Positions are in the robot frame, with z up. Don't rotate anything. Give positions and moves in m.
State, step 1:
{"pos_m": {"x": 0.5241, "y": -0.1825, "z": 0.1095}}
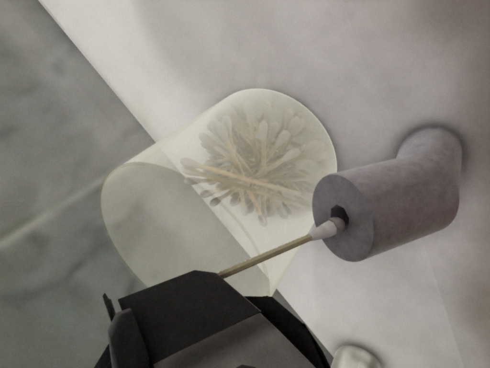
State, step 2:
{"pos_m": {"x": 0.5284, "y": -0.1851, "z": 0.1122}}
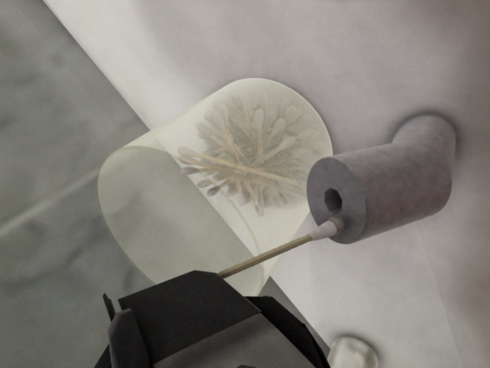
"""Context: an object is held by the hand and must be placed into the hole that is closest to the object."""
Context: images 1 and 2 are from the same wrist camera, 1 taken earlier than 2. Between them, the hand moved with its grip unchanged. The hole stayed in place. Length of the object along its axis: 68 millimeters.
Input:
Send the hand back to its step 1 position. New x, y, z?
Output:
{"x": 0.5241, "y": -0.1825, "z": 0.1095}
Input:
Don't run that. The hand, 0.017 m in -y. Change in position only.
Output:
{"x": 0.0000, "y": -0.0170, "z": 0.0000}
